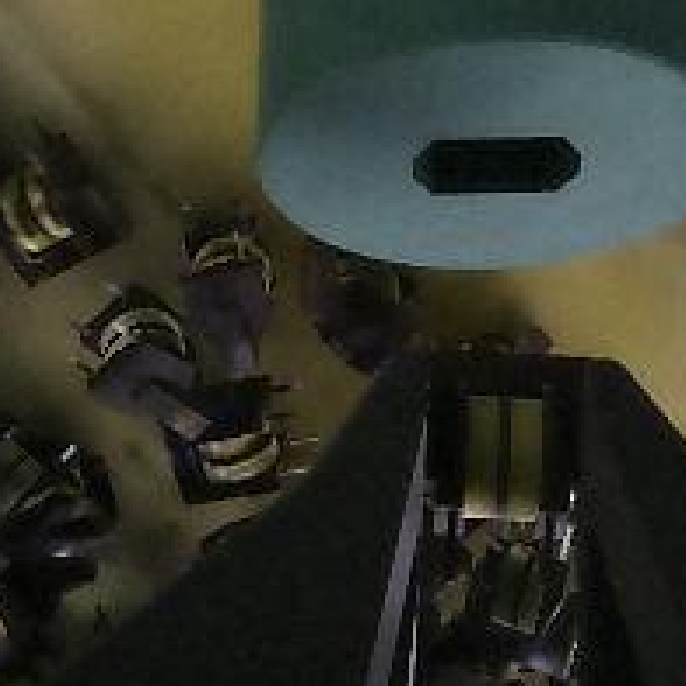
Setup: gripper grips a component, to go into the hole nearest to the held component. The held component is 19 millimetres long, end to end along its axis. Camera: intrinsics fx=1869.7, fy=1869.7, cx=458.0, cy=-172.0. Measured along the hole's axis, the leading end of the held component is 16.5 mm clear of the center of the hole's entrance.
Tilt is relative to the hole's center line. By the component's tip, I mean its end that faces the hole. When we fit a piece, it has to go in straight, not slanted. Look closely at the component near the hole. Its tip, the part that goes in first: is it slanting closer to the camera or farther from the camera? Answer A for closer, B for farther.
A
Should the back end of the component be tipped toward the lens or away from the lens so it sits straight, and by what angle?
Toward the lens, 4°
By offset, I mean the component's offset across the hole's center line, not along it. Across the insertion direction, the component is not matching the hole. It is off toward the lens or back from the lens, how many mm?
Back from the lens, 5 mm.
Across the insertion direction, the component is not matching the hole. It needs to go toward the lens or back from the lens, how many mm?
Toward the lens, 5 mm.
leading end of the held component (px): [505, 358]
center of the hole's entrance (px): [497, 166]
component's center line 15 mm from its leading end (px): [499, 530]
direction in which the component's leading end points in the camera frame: [0.05, -0.83, 0.56]
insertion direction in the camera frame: [-0.04, -0.78, 0.62]
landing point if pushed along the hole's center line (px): [495, 193]
